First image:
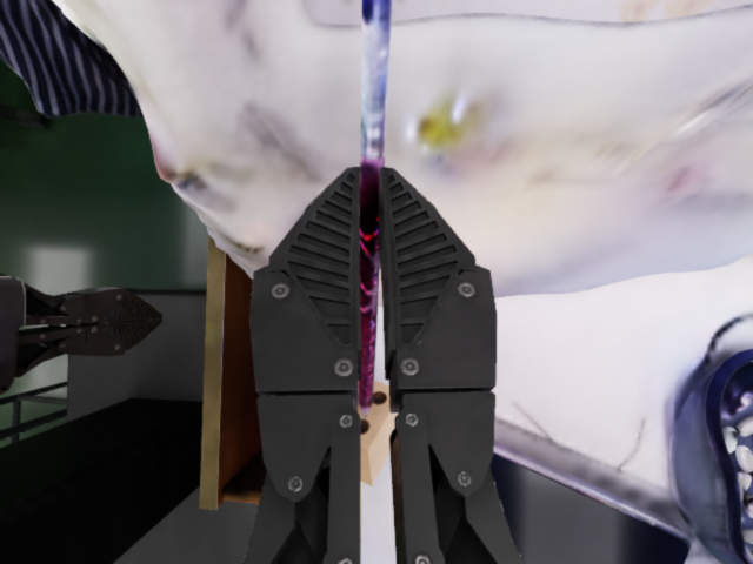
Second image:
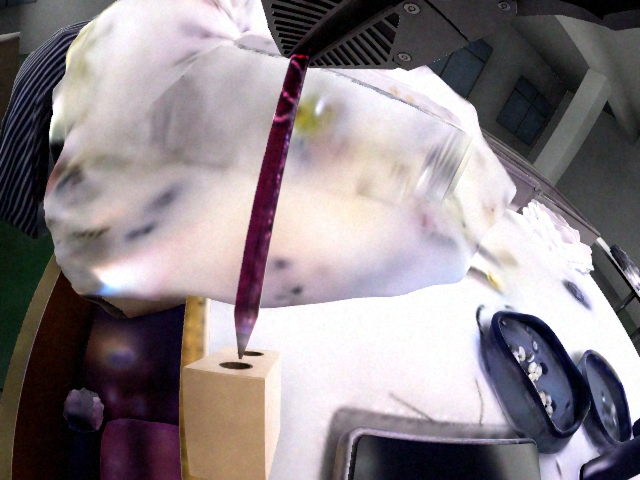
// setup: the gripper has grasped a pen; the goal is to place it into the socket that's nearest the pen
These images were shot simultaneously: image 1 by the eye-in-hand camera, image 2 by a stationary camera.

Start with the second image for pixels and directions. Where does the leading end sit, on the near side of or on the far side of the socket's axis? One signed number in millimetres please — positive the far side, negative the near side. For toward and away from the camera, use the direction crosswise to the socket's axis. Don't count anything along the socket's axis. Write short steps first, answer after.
The second image: leading end at (240, 358), socket at (236, 365)
The first image: leading end at (365, 417), socket at (360, 426)
Let g be the gap along the axis, d the offset away from the second image's camera, and s the offset to the right in the second image
s ≈ 1.2 mm
In the second image it looks 2.3 mm out along the axis: 0.97 g + 0.23 d = 2.3
In the first image it looks 4.4 mm out along the axis: 0.58 g + 0.75 d - 0.3 s = 4.4
Solving: g = 1.1 mm, d = 5.5 mm
Final answer: 5.5
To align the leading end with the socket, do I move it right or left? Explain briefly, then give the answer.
Leading end at (240, 358), socket at (236, 365)
Gap along the axis ≈ 1.0 mm
Pushed straight in, it lands at (240, 361)
Its miss has a component of 3.9 px right
Scale that way ≈ 3.16 px/mm
Offset = 3.9 / 3.16 = 1.2 mm
Final answer: left
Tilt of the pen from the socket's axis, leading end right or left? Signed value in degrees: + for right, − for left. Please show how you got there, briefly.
Leading end at (240, 358)
50 mm back along its center line: (263, 210)
If it were straight, that would be at (249, 209)
The difference has a component of 13.9 px right
At about 2.91 px/mm, that's 13.9 / 2.91 = 4.8 mm
Its rear end leans asin(4.8 / 50) = 6° that way, so its leading end points left
Final answer: -6
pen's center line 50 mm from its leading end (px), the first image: (367, 358)
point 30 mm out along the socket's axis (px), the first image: (356, 391)
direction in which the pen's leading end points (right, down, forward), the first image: [-0.03, 0.80, 0.60]
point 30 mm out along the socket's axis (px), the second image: (240, 268)
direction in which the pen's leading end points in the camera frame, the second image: [-0.13, 0.97, -0.22]
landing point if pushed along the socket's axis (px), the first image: (365, 418)
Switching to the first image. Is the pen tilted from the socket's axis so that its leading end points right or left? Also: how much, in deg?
left, 5°
